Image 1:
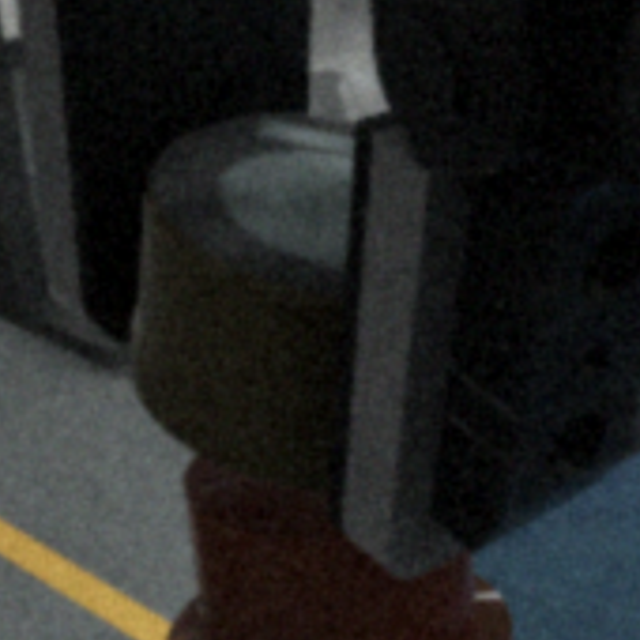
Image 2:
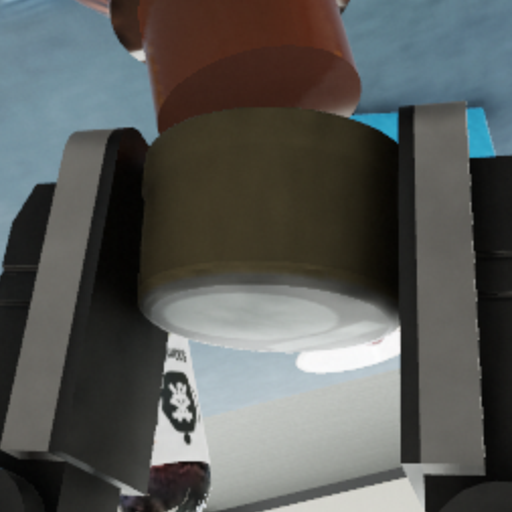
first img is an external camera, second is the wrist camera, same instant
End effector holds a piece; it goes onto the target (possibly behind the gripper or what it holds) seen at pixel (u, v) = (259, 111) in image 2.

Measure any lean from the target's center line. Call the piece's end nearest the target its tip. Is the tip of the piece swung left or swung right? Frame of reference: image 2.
It's swung right.
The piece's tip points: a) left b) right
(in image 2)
b
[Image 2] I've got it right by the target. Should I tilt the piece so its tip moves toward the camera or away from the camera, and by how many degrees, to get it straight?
Tip away from the camera, 2°
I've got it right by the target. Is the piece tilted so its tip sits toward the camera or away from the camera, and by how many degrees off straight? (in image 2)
Tip toward the camera, 2°
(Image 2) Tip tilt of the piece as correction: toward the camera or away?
As correction, the tip should be tilted 2° away from the camera.
